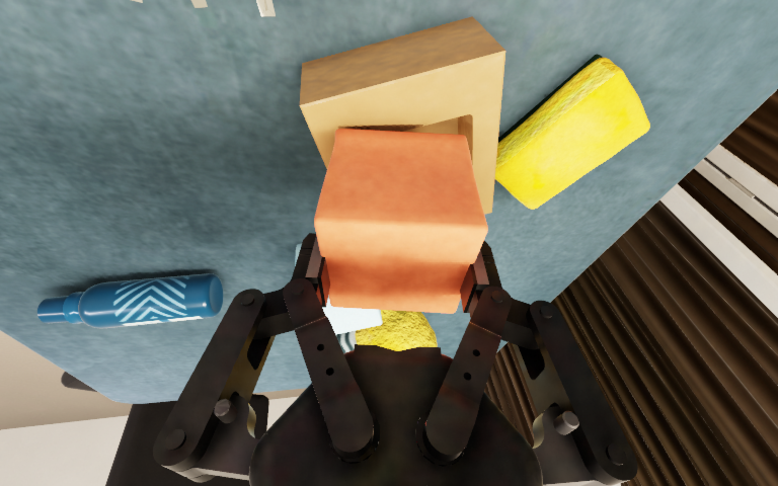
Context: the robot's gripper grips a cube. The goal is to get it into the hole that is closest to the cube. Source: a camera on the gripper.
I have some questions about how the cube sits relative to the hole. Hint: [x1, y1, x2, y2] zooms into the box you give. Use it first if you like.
[180, 0, 540, 360]
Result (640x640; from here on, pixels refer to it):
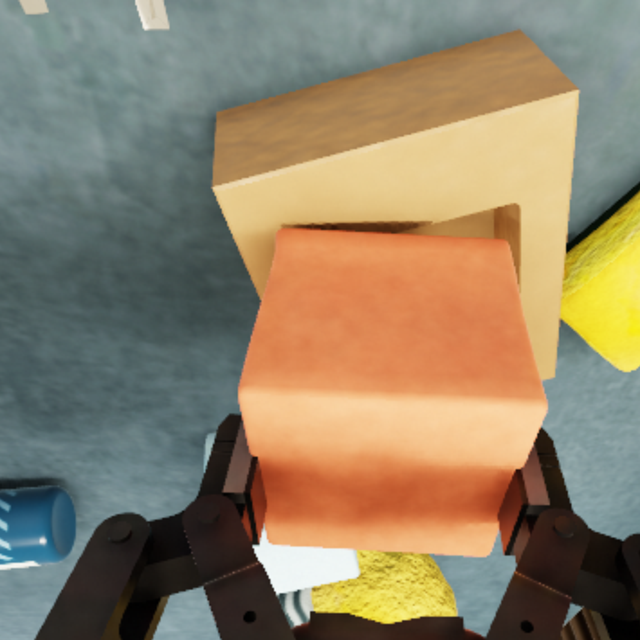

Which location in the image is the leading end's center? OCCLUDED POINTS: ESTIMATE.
(386, 322)

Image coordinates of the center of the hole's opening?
(420, 319)

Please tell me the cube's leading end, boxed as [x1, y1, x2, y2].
[276, 225, 508, 396]

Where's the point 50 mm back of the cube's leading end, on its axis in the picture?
(384, 432)

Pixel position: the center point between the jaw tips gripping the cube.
(384, 425)

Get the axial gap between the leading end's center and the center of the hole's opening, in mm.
7.5 mm

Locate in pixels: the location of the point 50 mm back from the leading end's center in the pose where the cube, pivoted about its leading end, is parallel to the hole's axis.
(413, 432)

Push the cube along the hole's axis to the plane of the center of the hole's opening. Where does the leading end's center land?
(382, 309)

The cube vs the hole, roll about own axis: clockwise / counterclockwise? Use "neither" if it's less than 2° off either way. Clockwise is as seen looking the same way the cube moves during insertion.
clockwise

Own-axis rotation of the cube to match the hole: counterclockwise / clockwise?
counterclockwise

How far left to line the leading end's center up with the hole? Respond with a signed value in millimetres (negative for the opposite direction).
-11.8

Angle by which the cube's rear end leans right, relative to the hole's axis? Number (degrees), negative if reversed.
-9

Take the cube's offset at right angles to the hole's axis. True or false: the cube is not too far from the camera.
True

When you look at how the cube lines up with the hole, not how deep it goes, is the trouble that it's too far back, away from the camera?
No

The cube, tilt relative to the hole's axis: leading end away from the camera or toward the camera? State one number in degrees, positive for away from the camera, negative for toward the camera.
3

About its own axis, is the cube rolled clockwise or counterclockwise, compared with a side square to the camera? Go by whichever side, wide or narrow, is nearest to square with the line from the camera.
clockwise
